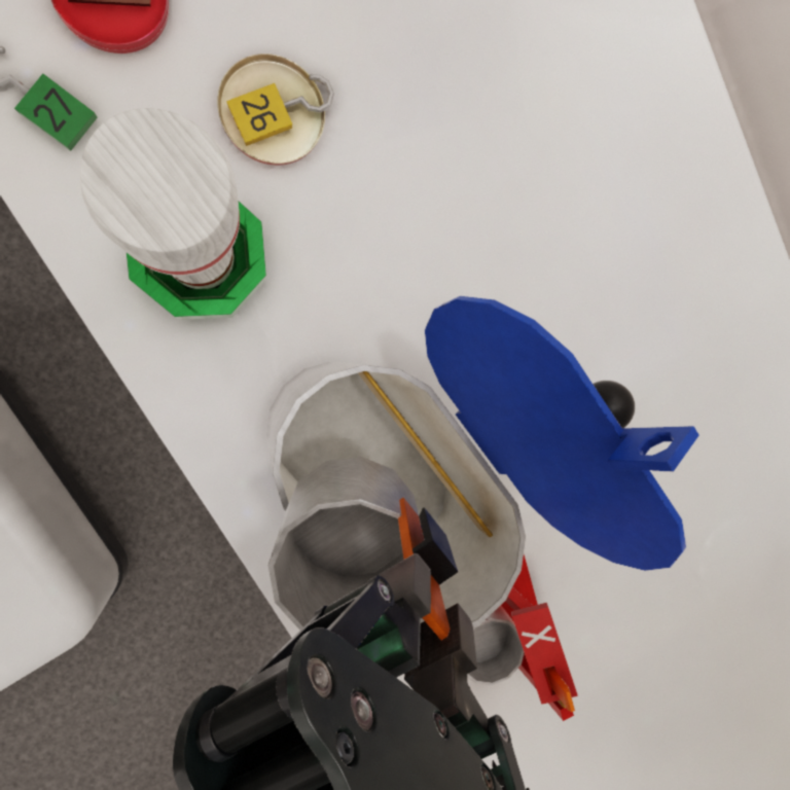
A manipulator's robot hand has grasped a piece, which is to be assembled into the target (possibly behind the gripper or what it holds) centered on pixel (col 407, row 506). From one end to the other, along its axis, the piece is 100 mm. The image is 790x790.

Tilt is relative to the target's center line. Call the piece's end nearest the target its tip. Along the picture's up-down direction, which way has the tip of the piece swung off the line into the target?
Upward
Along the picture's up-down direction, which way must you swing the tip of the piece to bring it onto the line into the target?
Downward
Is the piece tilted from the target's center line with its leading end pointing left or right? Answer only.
Right
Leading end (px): [352, 518]
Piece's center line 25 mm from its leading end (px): [350, 546]
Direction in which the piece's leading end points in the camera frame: [-0.06, -0.22, 0.97]
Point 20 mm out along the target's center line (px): [419, 518]
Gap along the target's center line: 12.1 mm
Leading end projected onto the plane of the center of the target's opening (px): [347, 511]
